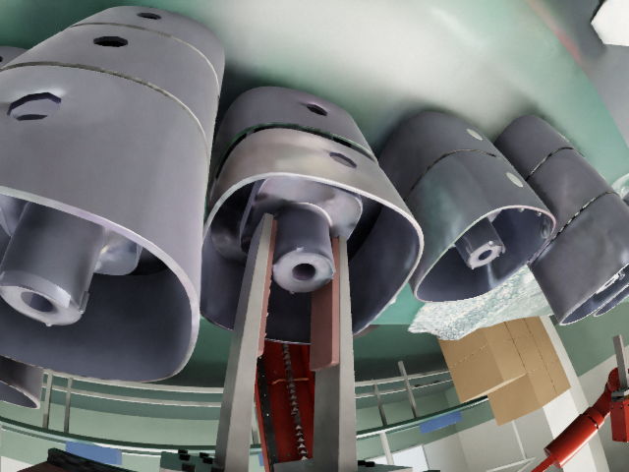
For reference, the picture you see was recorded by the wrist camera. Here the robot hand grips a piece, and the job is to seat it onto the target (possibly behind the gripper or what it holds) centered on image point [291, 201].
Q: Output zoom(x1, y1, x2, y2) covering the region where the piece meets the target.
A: zoom(160, 70, 480, 390)
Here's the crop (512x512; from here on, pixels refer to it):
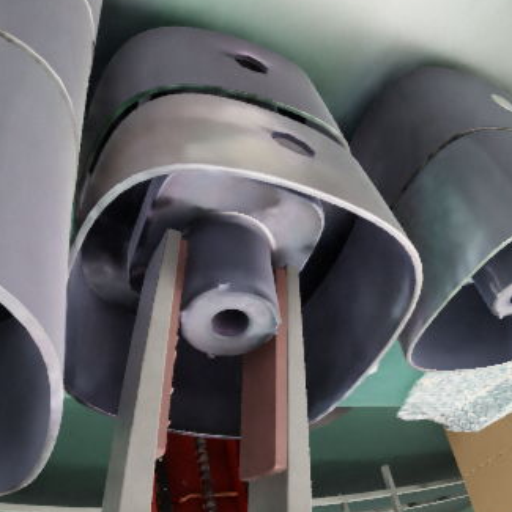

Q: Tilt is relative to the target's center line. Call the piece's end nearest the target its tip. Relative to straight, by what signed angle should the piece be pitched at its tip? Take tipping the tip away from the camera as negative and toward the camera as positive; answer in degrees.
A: +12°

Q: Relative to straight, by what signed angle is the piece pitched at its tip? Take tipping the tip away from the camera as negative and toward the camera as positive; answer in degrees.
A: -12°

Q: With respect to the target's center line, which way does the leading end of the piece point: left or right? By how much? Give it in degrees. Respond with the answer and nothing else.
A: right, 2°

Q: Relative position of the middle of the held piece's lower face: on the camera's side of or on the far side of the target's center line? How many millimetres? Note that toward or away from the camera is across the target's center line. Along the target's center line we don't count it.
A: far side, 0.8 mm

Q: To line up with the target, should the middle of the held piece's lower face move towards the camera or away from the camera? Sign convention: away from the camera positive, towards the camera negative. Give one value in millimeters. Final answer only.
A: -0.8

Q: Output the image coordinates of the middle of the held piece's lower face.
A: [218, 234]

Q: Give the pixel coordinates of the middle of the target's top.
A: [210, 209]

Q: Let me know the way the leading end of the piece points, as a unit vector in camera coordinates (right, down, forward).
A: [-0.11, -0.61, 0.78]

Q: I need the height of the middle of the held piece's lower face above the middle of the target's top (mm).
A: 10.1 mm

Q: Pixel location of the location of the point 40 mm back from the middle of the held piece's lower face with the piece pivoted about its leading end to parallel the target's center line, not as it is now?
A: [241, 348]

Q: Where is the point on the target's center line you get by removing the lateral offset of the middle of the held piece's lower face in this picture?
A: [214, 232]

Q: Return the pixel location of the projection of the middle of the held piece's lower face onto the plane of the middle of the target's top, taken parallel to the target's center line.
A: [214, 211]

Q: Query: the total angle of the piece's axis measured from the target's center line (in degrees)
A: 12°
